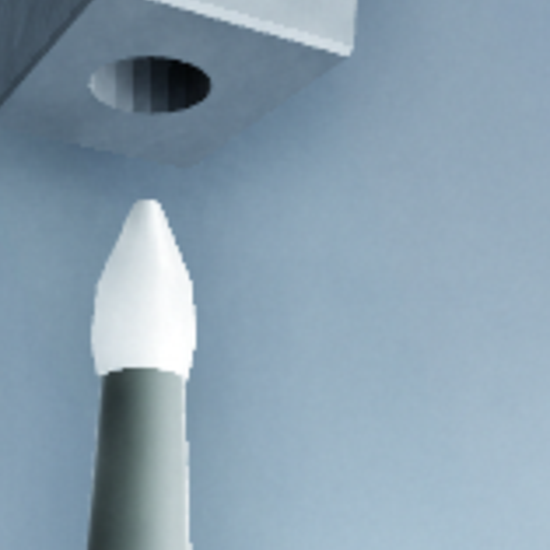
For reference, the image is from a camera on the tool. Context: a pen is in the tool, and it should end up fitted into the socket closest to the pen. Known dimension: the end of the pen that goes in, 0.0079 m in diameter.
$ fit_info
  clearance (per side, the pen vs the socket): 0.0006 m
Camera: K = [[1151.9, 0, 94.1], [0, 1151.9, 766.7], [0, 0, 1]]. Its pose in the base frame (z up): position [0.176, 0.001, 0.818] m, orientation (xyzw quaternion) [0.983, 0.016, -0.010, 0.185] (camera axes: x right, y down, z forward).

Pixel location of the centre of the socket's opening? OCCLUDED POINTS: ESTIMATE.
[150, 86]
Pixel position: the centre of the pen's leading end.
[146, 205]
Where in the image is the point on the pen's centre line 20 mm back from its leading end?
[139, 471]
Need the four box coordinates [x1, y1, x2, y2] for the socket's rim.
[89, 56, 211, 113]
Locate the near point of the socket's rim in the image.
[151, 56]
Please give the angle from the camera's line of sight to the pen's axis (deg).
67°
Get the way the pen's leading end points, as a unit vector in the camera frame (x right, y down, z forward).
[0.02, -1.00, -0.06]
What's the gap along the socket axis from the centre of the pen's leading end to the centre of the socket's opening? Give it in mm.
8.6 mm
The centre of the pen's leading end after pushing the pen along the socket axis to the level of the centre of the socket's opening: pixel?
[151, 85]
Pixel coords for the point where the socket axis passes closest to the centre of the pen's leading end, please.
[146, 206]
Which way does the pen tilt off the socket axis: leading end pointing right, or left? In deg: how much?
left, 1°
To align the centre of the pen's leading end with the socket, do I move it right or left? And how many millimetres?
left, 0.1 mm
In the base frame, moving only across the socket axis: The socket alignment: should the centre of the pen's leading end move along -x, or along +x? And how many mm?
-x, 0.1 mm
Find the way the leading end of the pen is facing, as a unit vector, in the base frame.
[-0.01, 0.95, -0.31]
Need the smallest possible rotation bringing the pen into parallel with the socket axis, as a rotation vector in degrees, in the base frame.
[4, 0, -1]
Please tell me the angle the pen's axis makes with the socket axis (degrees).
4°
